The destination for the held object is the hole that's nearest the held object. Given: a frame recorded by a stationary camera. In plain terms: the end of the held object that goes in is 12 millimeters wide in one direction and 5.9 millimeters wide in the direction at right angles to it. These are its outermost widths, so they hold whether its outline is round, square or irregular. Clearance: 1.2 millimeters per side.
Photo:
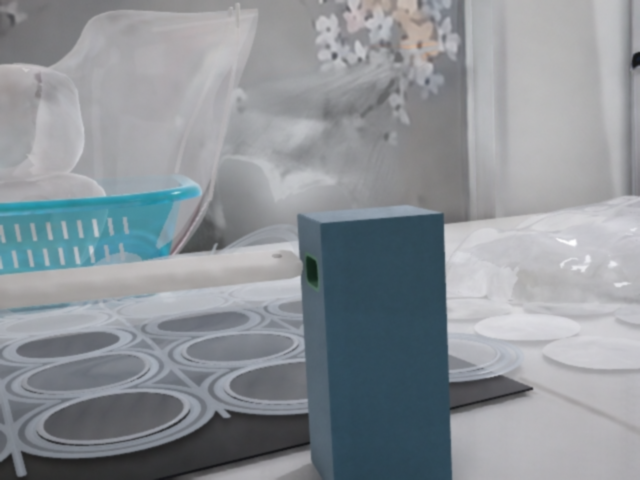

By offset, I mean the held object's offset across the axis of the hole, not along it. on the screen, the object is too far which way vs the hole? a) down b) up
b

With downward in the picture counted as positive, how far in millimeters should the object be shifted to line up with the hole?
+3 mm

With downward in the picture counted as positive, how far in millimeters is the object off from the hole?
-3 mm

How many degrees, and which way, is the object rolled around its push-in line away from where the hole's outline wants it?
15° clockwise.

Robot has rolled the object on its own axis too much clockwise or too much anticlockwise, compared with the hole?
clockwise

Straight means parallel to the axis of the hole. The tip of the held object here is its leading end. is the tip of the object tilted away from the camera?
yes

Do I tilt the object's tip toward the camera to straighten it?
Yes.
